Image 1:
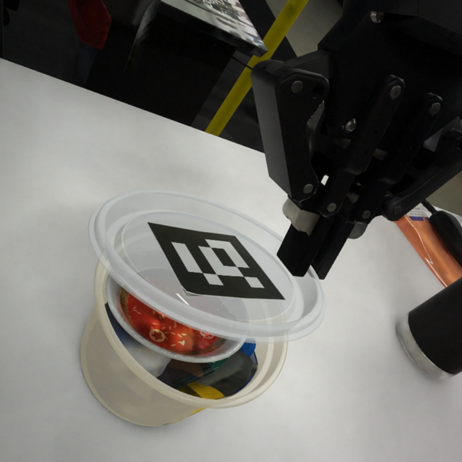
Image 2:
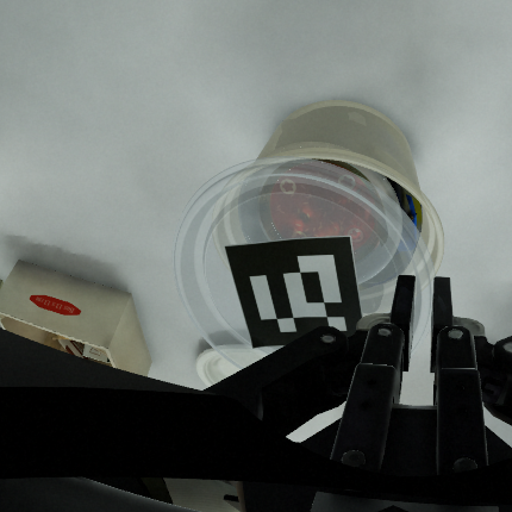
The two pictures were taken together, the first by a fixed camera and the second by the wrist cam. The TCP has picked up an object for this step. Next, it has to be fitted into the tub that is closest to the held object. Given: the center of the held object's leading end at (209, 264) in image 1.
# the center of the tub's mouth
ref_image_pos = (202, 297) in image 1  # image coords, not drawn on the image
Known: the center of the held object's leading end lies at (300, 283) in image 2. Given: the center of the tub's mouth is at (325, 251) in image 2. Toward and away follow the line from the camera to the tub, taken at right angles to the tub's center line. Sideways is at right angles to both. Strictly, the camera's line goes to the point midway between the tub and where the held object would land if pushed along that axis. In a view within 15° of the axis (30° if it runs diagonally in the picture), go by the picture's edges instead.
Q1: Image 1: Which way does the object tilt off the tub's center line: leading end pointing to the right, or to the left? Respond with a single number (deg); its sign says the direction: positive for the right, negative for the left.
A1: 15
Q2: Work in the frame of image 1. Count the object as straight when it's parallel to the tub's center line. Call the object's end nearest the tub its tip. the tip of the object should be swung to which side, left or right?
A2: left
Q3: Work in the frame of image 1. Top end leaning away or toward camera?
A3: away
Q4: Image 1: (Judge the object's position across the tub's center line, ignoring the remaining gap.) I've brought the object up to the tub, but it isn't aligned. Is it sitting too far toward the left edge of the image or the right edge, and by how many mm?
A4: The left edge, 9 mm
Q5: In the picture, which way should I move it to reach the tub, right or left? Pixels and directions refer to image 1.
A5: right
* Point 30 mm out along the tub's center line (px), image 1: (230, 266)
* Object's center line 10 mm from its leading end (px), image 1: (216, 248)
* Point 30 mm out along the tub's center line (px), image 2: (317, 300)
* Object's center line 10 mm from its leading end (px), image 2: (294, 295)
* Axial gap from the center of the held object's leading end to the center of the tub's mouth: 24 mm
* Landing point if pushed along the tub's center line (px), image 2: (307, 245)
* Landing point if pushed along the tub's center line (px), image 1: (187, 289)
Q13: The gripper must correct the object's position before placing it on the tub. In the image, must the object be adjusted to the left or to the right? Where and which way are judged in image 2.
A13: To the right
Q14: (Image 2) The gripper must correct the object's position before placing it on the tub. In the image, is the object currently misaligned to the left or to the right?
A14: To the left
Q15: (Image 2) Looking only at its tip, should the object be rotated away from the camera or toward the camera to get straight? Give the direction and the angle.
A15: Toward the camera, 18°
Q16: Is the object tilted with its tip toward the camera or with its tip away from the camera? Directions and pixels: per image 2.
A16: It's tilted 18° with its tip away from the camera.
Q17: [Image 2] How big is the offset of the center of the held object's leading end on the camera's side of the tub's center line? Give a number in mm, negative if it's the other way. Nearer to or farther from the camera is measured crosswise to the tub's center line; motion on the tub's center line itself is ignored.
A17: 2
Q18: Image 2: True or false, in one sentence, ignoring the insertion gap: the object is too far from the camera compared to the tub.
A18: False, it is not too far from the camera.
